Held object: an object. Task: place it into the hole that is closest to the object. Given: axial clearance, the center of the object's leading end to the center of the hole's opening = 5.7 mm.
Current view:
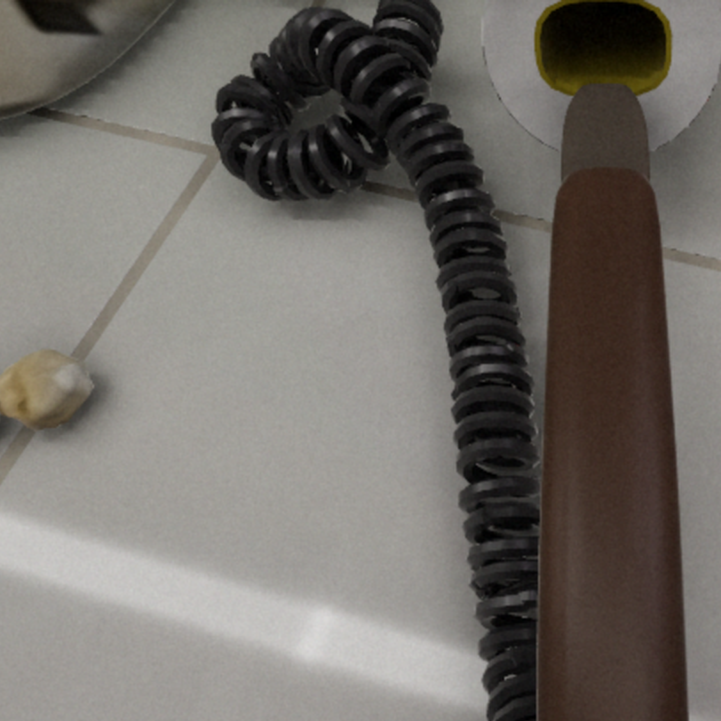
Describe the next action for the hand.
Tilt the object's tail end 2° left and 19° closer to the camera, pivoting on its leading end. Move the object 0.004 m closer to the camera. Then slide it straight in.

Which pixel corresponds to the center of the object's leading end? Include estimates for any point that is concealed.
[604, 85]

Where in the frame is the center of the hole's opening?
[603, 49]

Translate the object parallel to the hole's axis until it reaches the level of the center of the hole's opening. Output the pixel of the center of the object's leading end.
[604, 72]

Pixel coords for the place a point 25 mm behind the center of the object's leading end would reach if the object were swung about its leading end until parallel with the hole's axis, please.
[601, 153]
